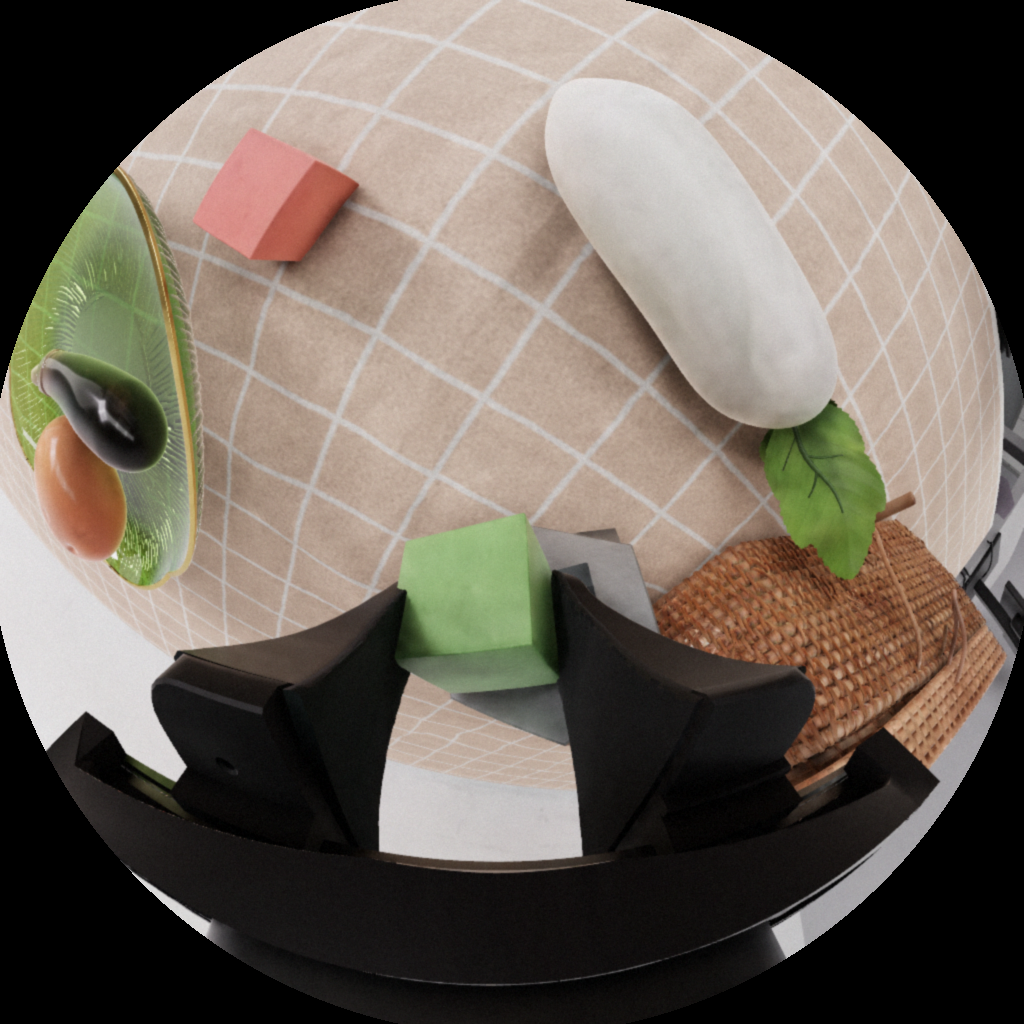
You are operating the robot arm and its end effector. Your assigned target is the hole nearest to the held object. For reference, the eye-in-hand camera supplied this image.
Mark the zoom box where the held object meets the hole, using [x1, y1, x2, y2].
[410, 450, 740, 780]
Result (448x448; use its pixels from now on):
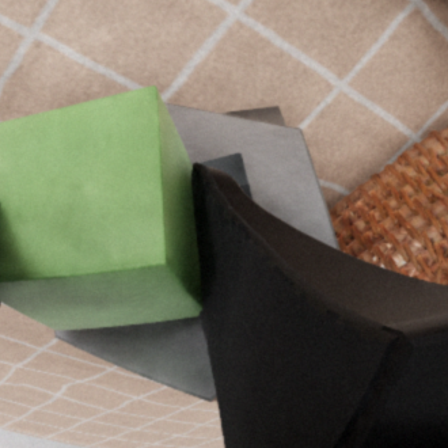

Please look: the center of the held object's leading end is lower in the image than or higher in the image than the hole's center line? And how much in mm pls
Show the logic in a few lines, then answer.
Leading end at [128, 253], hole at [182, 234]
Gap along the axis ≈ 9.2 mm
Pushed straight in, it lands at [140, 263]
Its miss has a component of 25.0 px toward the bottom of the picture
Scale that way ≈ 3.92 px/mm
Offset = 25.0 / 3.92 = 6.4 mm
=> 6.4 mm lower

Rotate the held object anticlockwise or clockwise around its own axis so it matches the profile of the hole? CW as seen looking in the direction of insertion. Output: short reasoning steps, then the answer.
Across its leading end, its midline runs from [58, 262] to [204, 241]
Matched to the hole, that would run from [58, 266] to [204, 236]
So it's rolled about 3° clockwise
=> Anticlockwise

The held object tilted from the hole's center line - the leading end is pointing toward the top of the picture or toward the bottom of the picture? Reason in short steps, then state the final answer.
Leading end at [128, 253]
30 mm back along its center line: [72, 193]
If it were straight, that would be at [75, 205]
The difference has a component of 12.3 px toward the top of the picture
At about 5.29 px/mm, that's 12.3 / 5.29 = 2.3 mm
Its rear end leans asin(2.3 / 30) = 4° that way, so its leading end points toward the bottom of the picture
=> Down

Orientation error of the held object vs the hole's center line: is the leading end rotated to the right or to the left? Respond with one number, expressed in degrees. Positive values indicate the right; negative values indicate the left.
1
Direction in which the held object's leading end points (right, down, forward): [0.31, 0.62, 0.72]
